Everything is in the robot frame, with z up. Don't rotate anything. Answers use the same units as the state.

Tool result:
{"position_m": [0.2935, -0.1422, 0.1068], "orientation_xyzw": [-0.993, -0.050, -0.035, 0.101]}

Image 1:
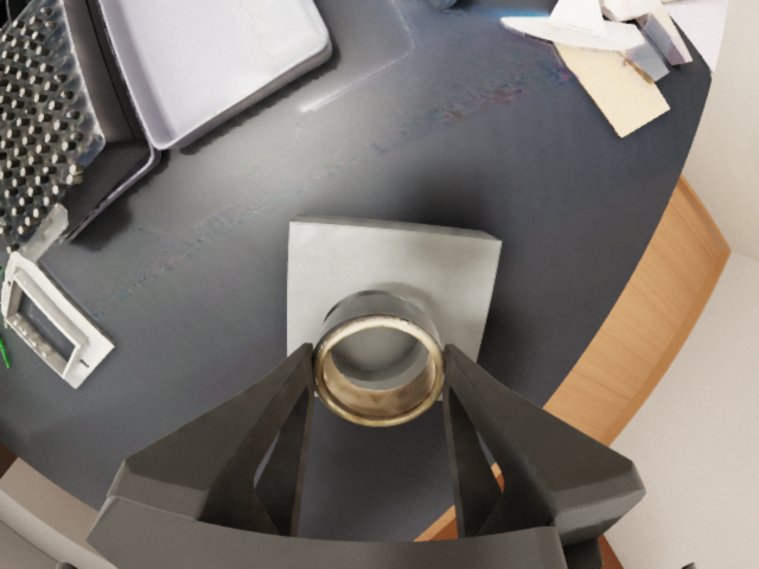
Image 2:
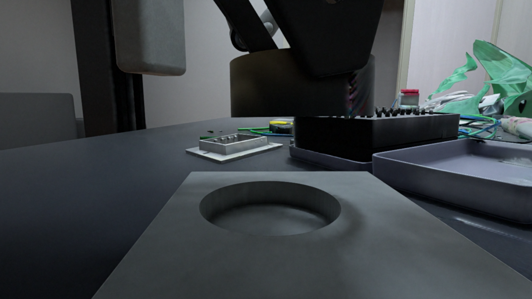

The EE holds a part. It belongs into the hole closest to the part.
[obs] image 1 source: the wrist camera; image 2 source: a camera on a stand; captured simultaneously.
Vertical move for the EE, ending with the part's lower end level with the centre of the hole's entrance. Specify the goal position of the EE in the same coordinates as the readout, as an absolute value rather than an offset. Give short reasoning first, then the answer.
Now at [0.2935, -0.1422, 0.1068]
Move by [0.0000, 0.0000, -0.0287]
x: 0.2935 + 0.0000 = 0.2935
y: -0.1422 + 0.0000 = -0.1422
z: 0.1068 - 0.0287 = 0.0781
Answer: [0.2935, -0.1422, 0.0781]
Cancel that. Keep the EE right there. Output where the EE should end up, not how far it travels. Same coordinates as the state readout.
[0.2935, -0.1422, 0.1068]
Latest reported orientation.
[-0.993, -0.050, -0.035, 0.101]
